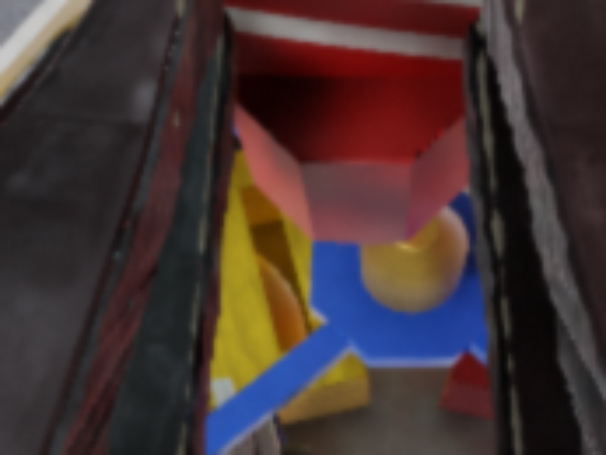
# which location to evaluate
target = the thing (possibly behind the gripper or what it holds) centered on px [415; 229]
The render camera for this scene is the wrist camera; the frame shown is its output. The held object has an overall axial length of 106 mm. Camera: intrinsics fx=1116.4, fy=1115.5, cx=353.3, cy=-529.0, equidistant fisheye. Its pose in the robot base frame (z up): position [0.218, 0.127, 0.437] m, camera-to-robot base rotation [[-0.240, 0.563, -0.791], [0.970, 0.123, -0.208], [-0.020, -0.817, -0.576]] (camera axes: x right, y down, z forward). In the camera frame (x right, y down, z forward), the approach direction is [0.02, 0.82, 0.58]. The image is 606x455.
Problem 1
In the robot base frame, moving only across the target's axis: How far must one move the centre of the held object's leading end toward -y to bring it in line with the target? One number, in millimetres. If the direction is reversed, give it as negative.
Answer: -7.6
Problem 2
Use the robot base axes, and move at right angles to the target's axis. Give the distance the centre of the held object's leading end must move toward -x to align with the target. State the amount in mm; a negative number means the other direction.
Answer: 0.7
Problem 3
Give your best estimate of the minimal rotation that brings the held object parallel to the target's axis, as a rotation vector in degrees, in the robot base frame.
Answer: [0, 0, 0]
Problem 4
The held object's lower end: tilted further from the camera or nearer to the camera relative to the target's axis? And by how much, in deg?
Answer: 0 deg
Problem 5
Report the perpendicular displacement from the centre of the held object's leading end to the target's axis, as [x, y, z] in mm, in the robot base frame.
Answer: [-0.7, 7.6, 0.0]
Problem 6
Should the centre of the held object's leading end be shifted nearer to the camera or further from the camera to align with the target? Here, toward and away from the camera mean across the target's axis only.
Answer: Nearer
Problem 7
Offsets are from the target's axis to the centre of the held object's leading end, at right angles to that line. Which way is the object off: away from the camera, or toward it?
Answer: away
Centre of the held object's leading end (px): [361, 148]
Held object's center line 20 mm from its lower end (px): [358, 89]
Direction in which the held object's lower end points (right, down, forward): [0.02, 0.81, 0.58]
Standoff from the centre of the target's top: 35.2 mm
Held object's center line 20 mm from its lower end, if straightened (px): [359, 89]
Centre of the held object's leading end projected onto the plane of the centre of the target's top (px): [365, 223]
